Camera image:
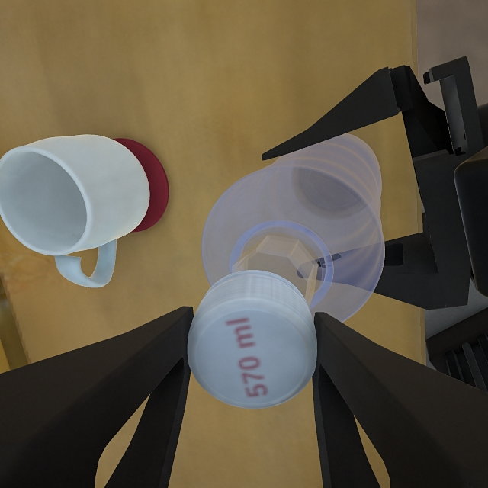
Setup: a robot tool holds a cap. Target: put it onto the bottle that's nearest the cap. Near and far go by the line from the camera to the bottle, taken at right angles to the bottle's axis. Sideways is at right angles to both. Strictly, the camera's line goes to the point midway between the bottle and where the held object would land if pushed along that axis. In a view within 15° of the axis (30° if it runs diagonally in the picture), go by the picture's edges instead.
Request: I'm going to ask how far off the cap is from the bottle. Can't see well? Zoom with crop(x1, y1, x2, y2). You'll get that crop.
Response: crop(180, 230, 360, 410)
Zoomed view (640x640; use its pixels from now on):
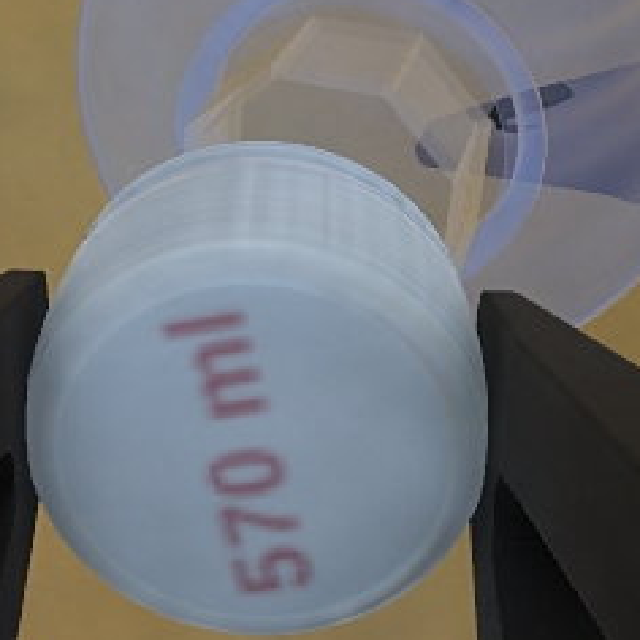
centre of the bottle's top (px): (317, 208)
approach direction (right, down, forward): [0.28, -0.30, 0.91]
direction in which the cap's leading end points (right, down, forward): [0.06, -0.35, 0.94]
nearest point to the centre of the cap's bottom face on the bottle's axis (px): (272, 286)
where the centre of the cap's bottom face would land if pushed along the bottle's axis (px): (309, 238)
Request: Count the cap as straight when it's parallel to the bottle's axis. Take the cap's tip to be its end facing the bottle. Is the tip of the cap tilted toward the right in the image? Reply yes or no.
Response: no
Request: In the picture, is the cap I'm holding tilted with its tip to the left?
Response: Yes
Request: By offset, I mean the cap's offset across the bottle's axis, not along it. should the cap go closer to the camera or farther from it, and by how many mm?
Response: closer to the camera, 3.0 mm
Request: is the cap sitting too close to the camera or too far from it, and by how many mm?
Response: too far from the camera, 3.0 mm
